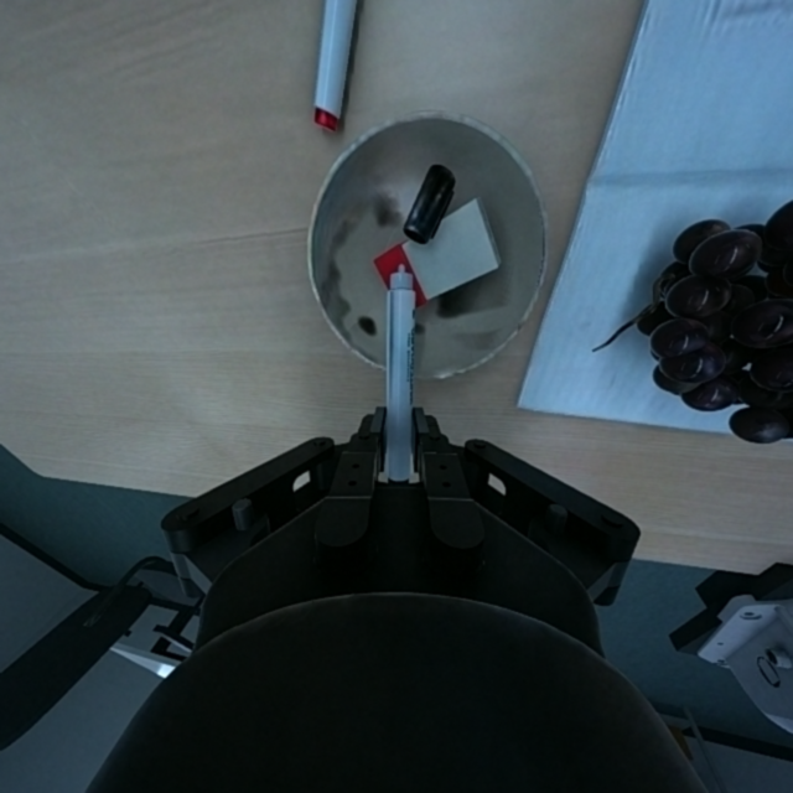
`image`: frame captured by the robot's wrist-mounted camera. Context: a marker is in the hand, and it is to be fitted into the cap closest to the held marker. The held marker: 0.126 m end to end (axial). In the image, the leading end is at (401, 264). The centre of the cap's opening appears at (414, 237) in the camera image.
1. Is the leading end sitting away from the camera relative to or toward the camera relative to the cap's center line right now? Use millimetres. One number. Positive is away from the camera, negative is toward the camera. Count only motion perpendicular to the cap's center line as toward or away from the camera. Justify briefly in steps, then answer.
Leading end at (401, 264), cap at (414, 237)
Gap along the axis ≈ 15.9 mm
Pushed straight in, it lands at (415, 233)
Its miss has a component of 3.3 px toward the camera
Scale that way ≈ 0.67 px/mm
Offset = 3.3 / 0.67 = 4.9 mm
=> -4.9

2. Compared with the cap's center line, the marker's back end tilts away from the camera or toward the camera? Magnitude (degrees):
3° toward

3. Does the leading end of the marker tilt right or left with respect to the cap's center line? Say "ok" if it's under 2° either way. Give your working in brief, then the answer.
Leading end at (401, 264)
50 mm back along its center line: (400, 361)
If it were straight, that would be at (362, 352)
The difference has a component of 38.0 px right
At about 1.79 px/mm, that's 38.0 / 1.79 = 21.2 mm
Its back end leans asin(21.2 / 50) = 25° that way, so its leading end points left
=> Left

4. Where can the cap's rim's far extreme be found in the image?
(413, 240)

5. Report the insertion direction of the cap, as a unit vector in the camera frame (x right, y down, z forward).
[0.44, -0.87, -0.21]

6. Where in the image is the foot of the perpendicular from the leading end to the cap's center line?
(401, 266)

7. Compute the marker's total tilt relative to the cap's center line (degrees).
25
